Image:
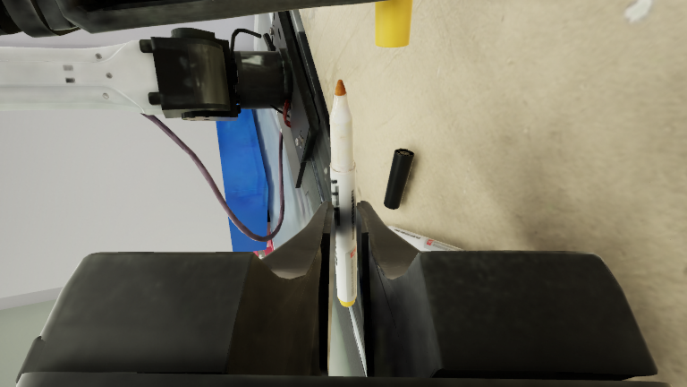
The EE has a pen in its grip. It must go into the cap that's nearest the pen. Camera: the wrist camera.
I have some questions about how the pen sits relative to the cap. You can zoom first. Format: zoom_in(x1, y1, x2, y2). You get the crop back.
zoom_in(180, 0, 440, 260)
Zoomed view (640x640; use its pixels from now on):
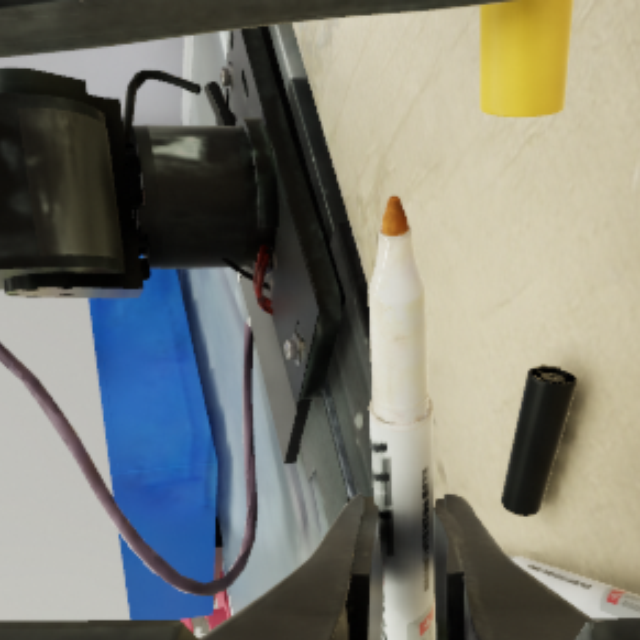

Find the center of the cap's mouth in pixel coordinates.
(521, 108)

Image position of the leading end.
(394, 196)

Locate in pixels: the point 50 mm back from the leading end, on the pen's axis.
(403, 481)

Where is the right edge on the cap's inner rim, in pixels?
(558, 107)

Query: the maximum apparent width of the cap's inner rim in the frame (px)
73 px

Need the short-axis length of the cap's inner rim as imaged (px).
15 px

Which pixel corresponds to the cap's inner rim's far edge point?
(519, 101)

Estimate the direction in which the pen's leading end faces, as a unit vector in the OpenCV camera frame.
[-0.02, -0.73, -0.69]

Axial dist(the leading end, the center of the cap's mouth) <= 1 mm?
No

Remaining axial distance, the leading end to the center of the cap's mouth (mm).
8 mm

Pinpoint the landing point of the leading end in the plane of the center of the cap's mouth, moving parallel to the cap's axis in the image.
(391, 127)

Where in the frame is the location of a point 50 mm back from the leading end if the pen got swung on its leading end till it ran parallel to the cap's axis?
(407, 514)

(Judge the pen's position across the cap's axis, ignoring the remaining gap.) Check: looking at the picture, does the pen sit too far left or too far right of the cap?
Too far left

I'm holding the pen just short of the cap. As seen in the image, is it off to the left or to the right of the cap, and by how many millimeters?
To the left, 16 mm

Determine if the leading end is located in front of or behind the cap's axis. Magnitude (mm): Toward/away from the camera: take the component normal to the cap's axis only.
In front, 9 mm

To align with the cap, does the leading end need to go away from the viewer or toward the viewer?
Away

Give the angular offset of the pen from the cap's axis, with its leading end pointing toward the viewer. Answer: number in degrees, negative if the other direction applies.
+10

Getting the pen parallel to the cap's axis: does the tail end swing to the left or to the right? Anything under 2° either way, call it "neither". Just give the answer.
neither

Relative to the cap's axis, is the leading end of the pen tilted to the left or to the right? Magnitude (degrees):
Right, 1°
